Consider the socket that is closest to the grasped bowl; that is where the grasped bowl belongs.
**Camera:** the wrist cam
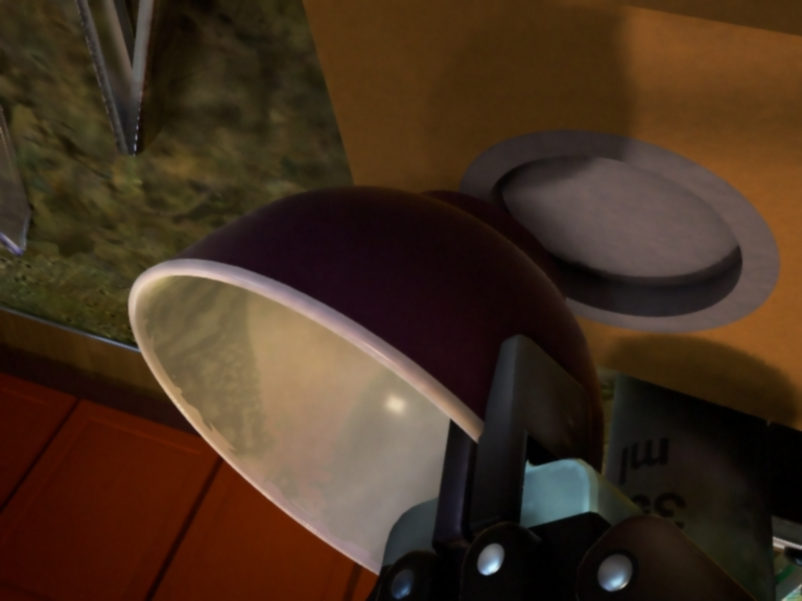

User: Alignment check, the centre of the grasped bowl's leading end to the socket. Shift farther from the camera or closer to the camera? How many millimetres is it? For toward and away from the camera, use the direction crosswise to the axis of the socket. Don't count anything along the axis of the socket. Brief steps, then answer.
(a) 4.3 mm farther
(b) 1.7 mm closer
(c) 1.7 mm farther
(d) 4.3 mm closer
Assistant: Leading end at (474, 270), socket at (606, 244)
Gap along the axis ≈ 24.9 mm
Pushed straight in, it lands at (507, 197)
Its miss has a component of 9.1 px closer to the camera
Scale that way ≈ 2.1 px/mm
Offset = 9.1 / 2.1 = 4.3 mm
So: a

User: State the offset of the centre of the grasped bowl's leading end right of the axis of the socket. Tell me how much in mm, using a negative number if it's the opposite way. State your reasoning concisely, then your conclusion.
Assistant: Leading end at (474, 270), socket at (606, 244)
Gap along the axis ≈ 24.9 mm
Pushed straight in, it lands at (507, 197)
Its miss has a component of 109.3 px left
Scale that way ≈ 3.7 px/mm
Offset = 109.3 / 3.7 = 29.5 mm
So: -29.5

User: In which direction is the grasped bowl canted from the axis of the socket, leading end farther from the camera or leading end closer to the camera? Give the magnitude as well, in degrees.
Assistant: 8 degrees farther

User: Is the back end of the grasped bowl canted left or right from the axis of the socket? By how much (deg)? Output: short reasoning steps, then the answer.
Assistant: Leading end at (474, 270)
50 mm back along its center line: (368, 413)
If it were straight, that would be at (397, 441)
The difference has a component of 34.7 px left
At about 4.32 px/mm, that's 34.7 / 4.32 = 8.0 mm
Its back end leans asin(8.0 / 50) = 9° that way, so its leading end points right
So: 9 degrees left
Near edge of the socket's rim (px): (647, 169)
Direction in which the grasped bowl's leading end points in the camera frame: [0.53, -0.67, 0.51]
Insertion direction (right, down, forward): [0.40, -0.82, 0.42]
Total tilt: 12 degrees
